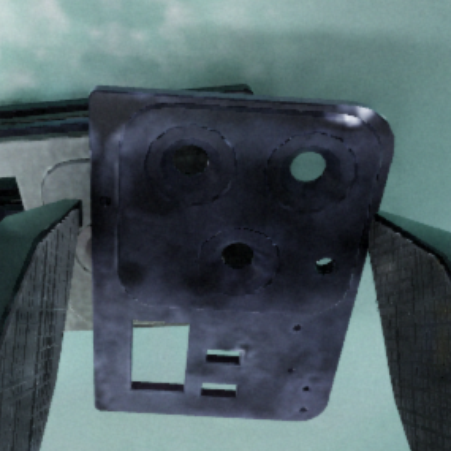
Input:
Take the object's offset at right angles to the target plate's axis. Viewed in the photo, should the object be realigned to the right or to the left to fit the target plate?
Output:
Left
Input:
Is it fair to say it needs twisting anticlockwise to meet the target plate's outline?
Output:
Yes
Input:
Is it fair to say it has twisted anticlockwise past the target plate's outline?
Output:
No
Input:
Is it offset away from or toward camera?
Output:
Toward
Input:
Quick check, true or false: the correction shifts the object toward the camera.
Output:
False
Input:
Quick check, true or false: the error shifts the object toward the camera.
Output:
True
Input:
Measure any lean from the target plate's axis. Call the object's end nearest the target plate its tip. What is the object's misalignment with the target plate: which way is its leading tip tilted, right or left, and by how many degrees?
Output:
Left, 1.7 degrees
